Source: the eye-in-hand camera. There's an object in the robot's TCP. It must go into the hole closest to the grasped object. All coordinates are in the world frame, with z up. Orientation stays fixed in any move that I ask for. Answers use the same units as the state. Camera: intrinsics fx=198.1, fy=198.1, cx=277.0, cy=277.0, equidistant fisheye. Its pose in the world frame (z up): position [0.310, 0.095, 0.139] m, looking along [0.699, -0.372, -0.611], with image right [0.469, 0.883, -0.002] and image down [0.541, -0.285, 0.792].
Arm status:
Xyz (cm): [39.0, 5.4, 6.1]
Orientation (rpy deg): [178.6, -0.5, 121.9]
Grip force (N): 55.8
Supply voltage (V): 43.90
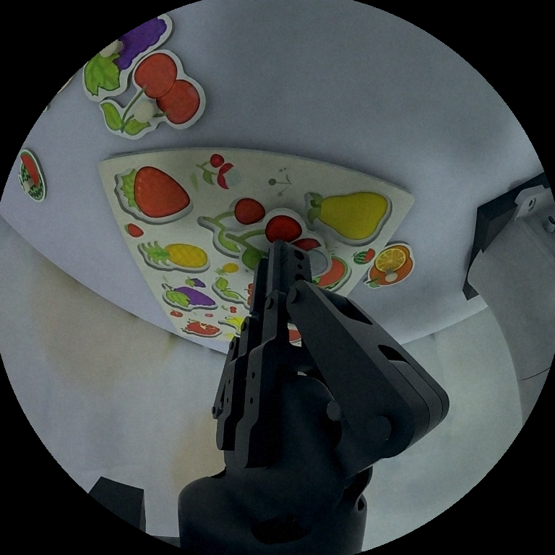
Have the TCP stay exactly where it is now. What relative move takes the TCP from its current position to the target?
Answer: [0.0, 0.0, 0.0]
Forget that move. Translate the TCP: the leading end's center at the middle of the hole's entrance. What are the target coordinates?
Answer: [38.1, 3.3, 4.5]
